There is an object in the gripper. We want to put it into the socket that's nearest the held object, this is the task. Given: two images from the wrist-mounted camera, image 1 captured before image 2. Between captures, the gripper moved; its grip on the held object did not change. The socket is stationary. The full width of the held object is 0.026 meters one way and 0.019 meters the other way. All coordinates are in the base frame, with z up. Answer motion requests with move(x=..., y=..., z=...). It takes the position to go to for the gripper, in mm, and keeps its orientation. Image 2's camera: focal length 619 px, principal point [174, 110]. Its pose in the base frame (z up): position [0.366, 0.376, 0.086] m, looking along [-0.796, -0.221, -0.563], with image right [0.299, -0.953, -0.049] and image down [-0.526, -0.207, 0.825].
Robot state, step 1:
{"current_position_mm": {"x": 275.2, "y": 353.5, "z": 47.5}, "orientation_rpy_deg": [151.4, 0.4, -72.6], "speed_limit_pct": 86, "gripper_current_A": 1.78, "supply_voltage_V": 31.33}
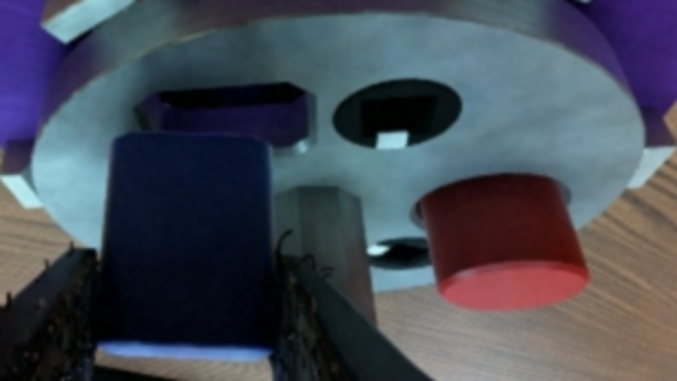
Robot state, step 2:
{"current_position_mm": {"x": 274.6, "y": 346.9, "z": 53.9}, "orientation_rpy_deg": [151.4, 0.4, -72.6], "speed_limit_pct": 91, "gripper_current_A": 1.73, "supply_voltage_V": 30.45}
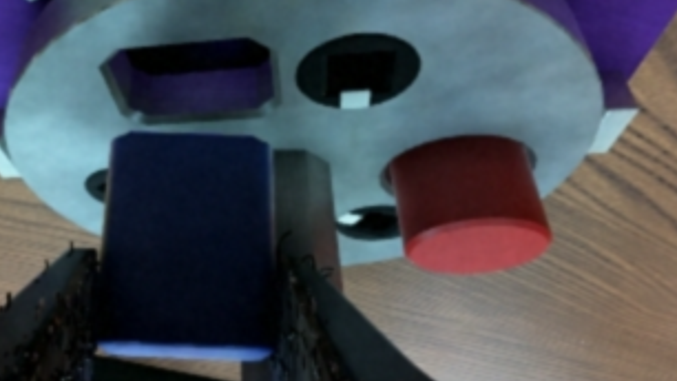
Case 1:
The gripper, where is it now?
{"x": 274.6, "y": 346.9, "z": 53.9}
